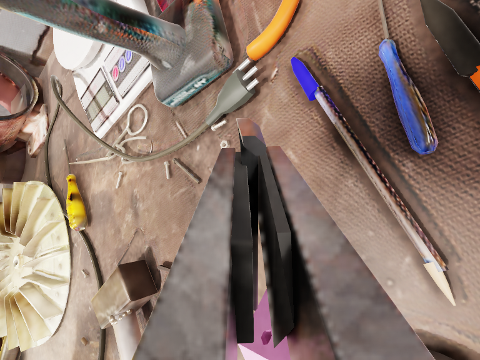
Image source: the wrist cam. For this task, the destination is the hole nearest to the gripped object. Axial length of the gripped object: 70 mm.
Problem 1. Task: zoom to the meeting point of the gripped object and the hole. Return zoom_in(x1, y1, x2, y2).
zoom_in(180, 210, 330, 360)
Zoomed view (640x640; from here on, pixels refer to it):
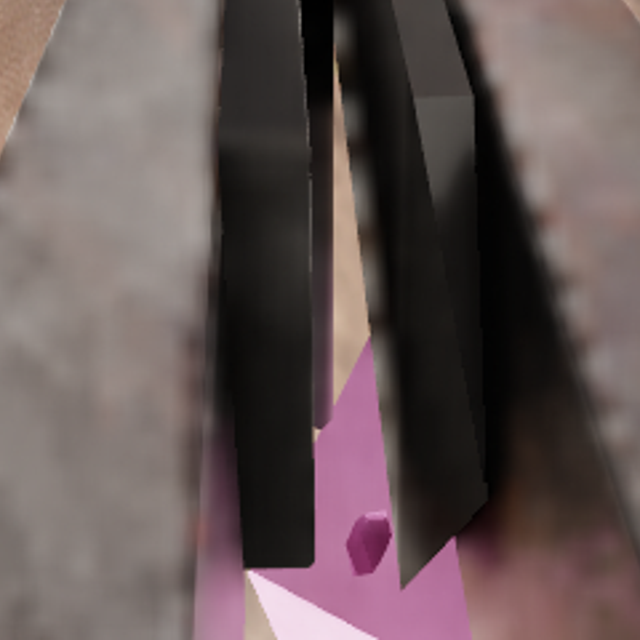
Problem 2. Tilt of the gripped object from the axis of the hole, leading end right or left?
left
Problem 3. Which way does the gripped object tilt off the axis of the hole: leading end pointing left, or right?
left
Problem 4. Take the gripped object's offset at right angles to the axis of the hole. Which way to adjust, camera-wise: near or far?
Near.
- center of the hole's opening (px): [367, 541]
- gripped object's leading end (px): [325, 421]
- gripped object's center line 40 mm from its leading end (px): [305, 40]
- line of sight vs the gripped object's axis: 34°
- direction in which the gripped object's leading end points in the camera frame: [0.06, 0.88, 0.47]
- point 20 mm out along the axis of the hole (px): [323, 410]
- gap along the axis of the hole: 17.6 mm
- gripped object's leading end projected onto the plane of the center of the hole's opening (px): [363, 535]
